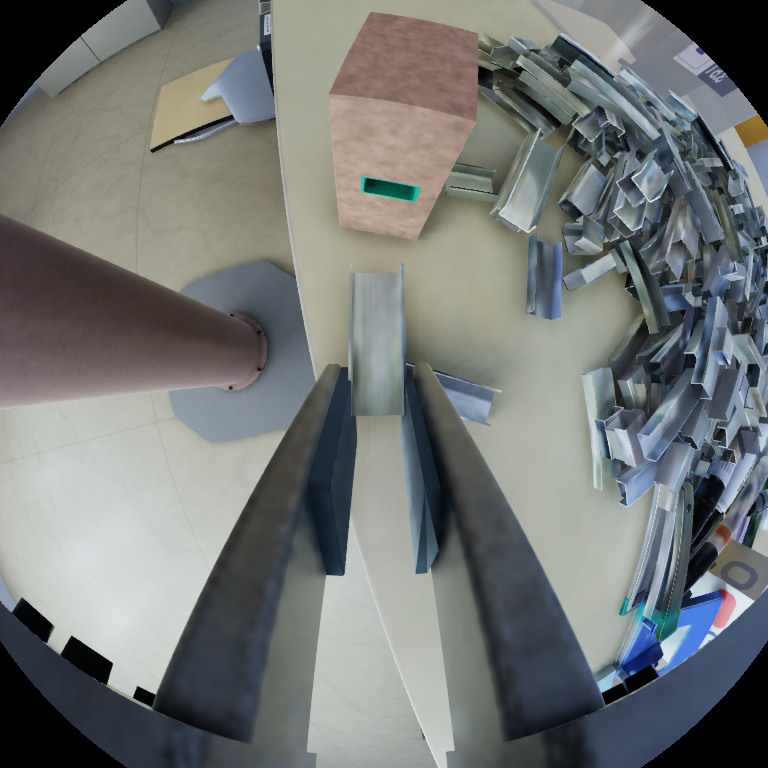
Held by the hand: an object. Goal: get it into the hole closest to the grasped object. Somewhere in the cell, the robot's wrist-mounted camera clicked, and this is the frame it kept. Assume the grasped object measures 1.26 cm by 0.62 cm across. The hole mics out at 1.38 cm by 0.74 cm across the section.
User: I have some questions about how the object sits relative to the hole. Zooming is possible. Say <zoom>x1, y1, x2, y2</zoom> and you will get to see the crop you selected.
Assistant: <zoom>190, 110, 520, 440</zoom>
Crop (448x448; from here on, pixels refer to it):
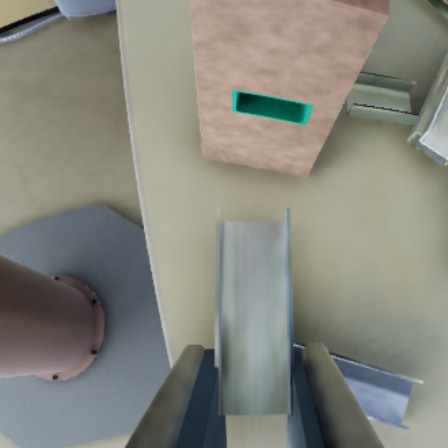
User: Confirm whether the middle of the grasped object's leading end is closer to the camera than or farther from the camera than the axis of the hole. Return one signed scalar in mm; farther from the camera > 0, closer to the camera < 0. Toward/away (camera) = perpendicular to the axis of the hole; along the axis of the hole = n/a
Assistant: -0.3
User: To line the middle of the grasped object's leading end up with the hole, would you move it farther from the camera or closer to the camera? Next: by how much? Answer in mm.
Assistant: Farther, 0.3 mm
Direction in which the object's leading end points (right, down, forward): [-0.01, -1.00, 0.08]
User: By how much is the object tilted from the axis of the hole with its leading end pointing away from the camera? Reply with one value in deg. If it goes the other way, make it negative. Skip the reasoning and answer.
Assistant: +7
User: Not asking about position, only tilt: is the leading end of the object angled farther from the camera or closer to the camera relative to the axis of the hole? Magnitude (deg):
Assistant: Farther, 7°
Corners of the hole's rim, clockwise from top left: (236,91), (308,105), (302,123), (235,111)
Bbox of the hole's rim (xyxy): [235, 91, 308, 123]
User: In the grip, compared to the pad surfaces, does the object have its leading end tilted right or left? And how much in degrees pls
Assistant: 0°
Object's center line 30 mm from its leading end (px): (254,383)
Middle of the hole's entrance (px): (271,107)
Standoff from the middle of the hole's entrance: 23.7 mm
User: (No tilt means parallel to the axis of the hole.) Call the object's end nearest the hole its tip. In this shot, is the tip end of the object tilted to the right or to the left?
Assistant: It's tilted to the left.
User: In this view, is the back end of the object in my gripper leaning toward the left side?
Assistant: No
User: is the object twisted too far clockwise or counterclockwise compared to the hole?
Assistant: counterclockwise
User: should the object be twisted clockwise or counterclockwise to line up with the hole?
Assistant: clockwise
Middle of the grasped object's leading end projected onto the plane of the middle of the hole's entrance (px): (274,107)
